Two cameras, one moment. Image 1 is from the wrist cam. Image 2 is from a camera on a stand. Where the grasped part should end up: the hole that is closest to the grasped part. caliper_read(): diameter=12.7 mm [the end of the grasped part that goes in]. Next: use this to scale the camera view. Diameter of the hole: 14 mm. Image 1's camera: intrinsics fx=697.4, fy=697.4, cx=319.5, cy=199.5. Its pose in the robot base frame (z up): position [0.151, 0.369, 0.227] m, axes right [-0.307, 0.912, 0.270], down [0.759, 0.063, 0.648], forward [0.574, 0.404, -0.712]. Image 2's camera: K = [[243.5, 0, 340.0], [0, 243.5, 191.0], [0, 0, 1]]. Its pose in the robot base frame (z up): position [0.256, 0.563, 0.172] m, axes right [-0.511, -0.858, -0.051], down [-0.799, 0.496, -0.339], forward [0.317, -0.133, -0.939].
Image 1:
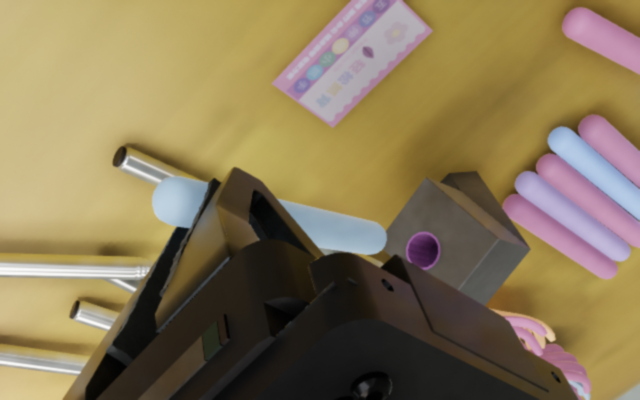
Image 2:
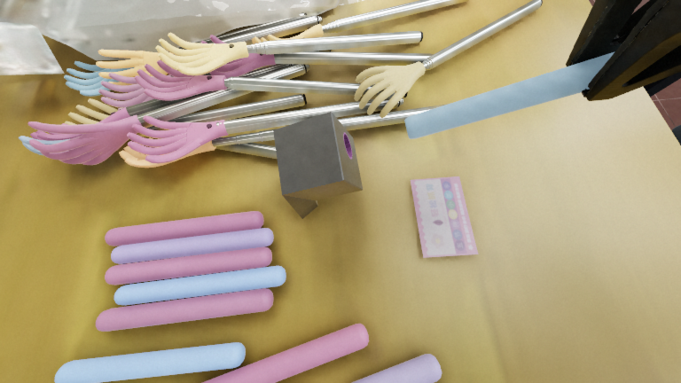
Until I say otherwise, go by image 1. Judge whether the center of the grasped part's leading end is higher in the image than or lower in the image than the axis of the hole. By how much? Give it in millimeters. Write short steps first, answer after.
Leading end at [374, 238], hole at [422, 250]
Gap along the axis ≈ 34.0 mm
Pushed straight in, it lands at [417, 249]
Its miss has a component of 0.3 px toward the top of the picture
Scale that way ≈ 2.41 px/mm
Offset = 0.3 / 2.41 = 0.1 mm
So: higher, 0.1 mm

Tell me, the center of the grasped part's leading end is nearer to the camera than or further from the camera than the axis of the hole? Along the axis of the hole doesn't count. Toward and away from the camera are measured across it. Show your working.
Image 1: leading end at [374, 238], hole at [422, 250]
Image 2: leading end at [406, 129], hole at [348, 145]
Let g be the gap along the axis, d the offset away from image 1's camera, and s the offset downward in image 1
s ≈ -0.1 mm
In image 1 it looks 18.8 mm out along the axis: 0.49 g + 0.87 d = 18.8
In image 2 it looks 33.8 mm out along the axis: 0.98 g + 0.2 d - 0.03 s = 33.8
Solving: g = 34.0 mm, d = 2.5 mm
So: further

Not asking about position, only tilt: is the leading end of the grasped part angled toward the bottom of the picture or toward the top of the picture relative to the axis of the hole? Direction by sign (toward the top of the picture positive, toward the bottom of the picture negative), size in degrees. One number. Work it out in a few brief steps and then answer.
Leading end at [374, 238]
50 mm back along its center line: [296, 223]
If it were straight, that would be at [291, 218]
The difference has a component of 3.8 px toward the bottom of the picture
At about 3.11 px/mm, that's 3.8 / 3.11 = 1.2 mm
Its rear end leans asin(1.2 / 50) = 1° that way, so its leading end points toward the top of the picture
So: 1

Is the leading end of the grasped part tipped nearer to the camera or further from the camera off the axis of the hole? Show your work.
Leading end at [374, 238]
50 mm back along its center line: [296, 223]
If it were straight, that would be at [291, 218]
The difference has a component of 6.3 px nearer to the camera
At about 2.38 px/mm, that's 6.3 / 2.38 = 2.6 mm
Its rear end leans asin(2.6 / 50) = 3° that way, so its leading end points further from the camera
So: further
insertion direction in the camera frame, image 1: [0.60, 0.17, 0.78]
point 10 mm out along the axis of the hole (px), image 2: [364, 141]
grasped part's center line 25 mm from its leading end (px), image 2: [455, 114]
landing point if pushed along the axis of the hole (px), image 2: [348, 145]

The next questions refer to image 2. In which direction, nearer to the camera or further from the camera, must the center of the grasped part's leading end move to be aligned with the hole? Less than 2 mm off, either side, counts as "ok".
nearer

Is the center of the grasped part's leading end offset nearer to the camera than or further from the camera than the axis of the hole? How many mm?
further, 2.5 mm
